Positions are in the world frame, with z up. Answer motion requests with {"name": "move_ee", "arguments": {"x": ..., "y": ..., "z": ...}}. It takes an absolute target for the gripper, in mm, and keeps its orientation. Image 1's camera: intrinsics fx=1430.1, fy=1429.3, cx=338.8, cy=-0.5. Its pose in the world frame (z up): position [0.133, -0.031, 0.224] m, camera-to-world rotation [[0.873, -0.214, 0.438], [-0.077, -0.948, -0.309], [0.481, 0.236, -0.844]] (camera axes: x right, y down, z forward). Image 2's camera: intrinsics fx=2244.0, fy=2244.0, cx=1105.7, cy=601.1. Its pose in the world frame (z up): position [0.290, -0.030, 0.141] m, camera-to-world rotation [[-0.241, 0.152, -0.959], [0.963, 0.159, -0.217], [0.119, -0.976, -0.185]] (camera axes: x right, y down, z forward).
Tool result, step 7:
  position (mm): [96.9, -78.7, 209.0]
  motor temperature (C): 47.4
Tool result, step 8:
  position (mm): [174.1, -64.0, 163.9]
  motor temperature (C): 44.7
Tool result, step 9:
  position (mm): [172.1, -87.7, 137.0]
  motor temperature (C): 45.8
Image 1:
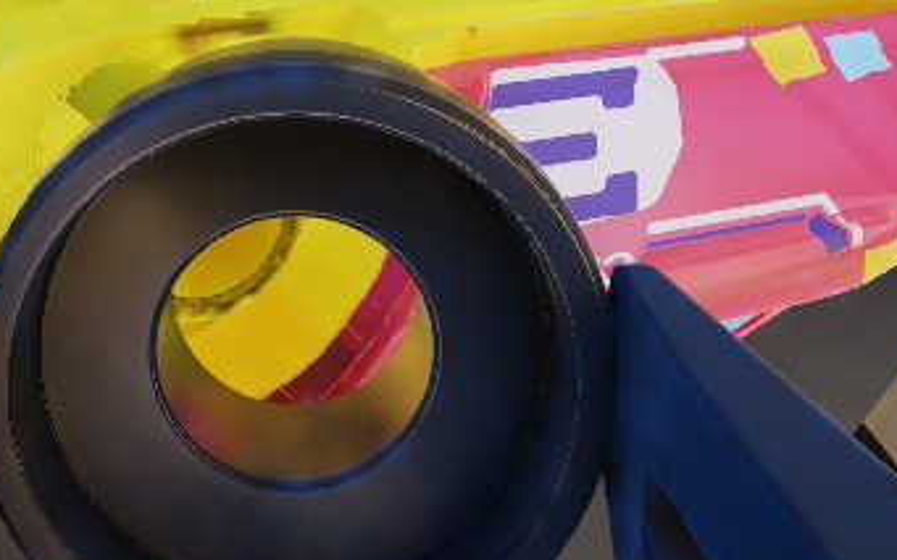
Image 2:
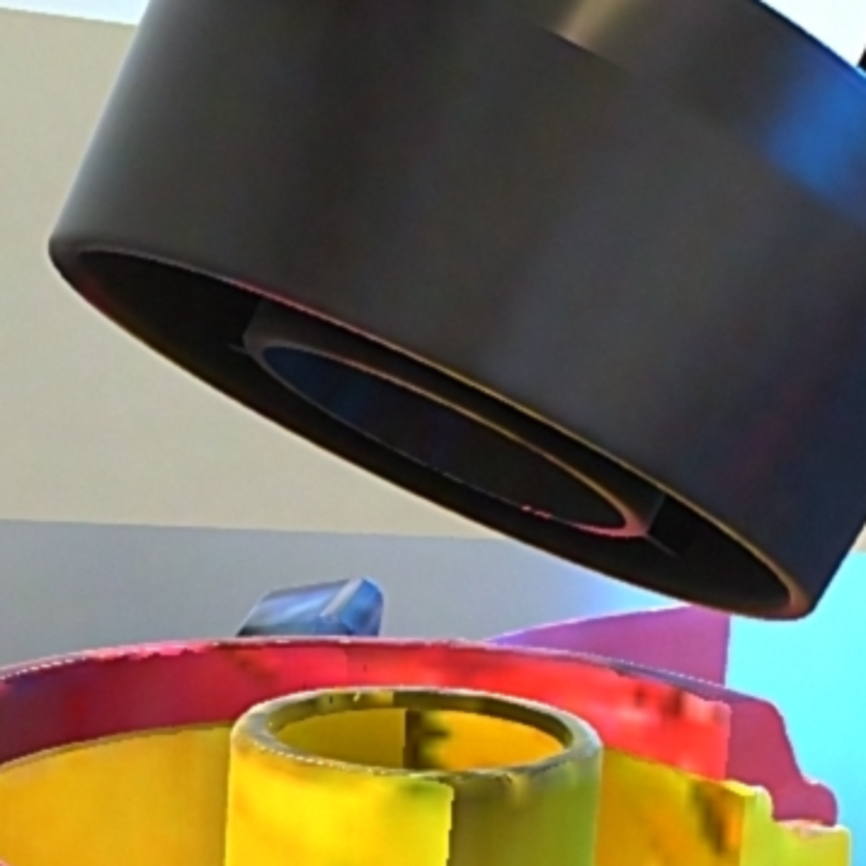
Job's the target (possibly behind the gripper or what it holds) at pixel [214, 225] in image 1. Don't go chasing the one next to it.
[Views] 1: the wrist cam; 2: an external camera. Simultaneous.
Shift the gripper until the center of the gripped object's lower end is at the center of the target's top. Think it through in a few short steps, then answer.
Now at [172.1, -87.7, 137.0]
Move by [-0.6, -0.5, -16.0]
x: 172.1 - 0.6 = 171.5
y: -87.7 - 0.5 = -88.2
z: 137.0 - 16.0 = 121.0
So: {"name": "move_ee", "arguments": {"x": 171.5, "y": -88.2, "z": 121.0}}

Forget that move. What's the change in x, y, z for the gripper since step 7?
[75.2, -9.0, -72.0]
